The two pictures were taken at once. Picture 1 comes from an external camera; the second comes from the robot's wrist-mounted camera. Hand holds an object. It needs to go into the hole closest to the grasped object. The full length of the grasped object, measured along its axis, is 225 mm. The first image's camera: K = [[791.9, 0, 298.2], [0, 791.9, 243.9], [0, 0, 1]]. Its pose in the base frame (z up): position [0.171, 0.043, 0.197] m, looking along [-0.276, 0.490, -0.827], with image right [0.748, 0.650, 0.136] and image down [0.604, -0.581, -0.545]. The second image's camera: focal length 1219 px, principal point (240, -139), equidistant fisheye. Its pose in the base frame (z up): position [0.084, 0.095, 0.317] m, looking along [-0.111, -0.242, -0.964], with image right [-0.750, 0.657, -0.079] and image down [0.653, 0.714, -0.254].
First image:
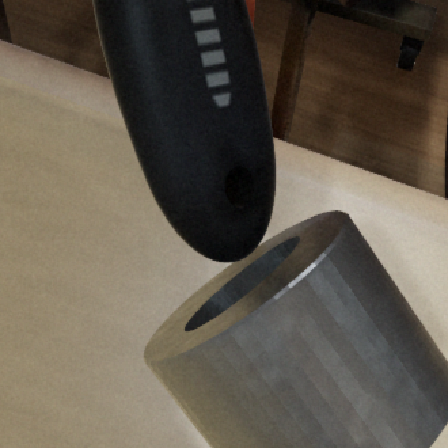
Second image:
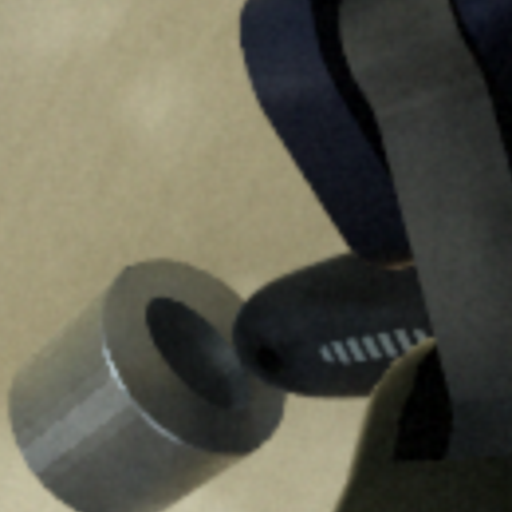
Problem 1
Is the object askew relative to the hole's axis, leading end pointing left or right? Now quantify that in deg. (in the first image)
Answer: Left, 21°

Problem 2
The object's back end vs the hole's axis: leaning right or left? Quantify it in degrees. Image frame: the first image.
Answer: Right, 21°

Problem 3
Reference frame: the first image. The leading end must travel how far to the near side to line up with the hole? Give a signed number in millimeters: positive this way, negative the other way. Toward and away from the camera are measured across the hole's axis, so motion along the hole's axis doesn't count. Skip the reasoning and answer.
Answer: 9.3
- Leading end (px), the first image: (237, 260)
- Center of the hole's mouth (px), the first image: (243, 281)
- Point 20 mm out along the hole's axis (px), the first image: (178, 192)
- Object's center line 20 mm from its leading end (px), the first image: (211, 160)
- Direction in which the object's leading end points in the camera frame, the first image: [0.24, 0.96, 0.17]
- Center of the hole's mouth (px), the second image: (198, 353)
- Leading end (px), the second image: (240, 350)
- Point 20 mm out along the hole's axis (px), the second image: (258, 304)
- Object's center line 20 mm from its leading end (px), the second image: (312, 336)
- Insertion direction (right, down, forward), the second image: [-0.59, 0.69, 0.42]
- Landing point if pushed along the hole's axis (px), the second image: (234, 354)
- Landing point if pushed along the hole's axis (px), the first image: (243, 269)
